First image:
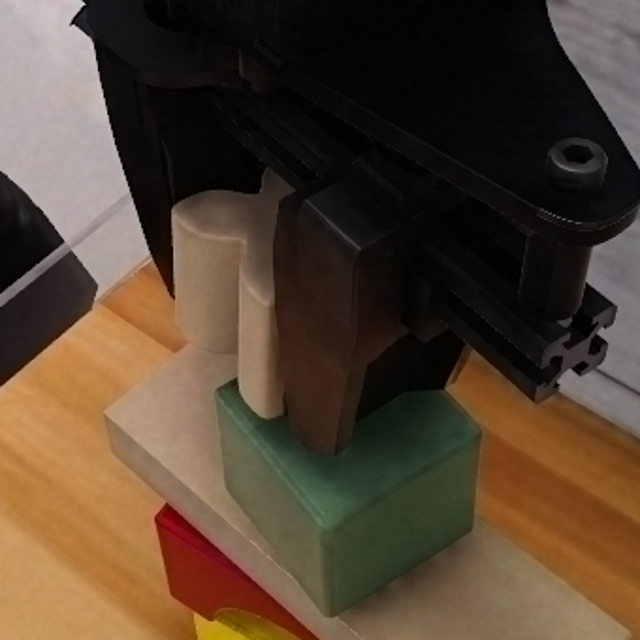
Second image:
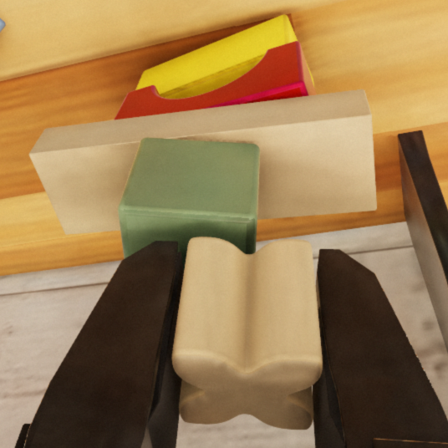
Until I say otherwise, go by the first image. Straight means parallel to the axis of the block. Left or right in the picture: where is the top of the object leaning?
Right

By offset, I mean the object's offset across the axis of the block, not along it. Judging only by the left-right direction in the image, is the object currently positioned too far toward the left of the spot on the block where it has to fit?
Yes

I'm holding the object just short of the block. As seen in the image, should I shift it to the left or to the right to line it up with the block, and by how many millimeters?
To the right, 8.9 mm

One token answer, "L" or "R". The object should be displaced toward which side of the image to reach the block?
R

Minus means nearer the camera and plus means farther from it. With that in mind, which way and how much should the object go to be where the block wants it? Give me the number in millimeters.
-10.0 mm

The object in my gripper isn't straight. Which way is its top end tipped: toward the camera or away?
Away from the camera.

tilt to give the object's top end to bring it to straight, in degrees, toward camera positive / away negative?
+4°

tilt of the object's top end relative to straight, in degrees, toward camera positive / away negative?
-4°
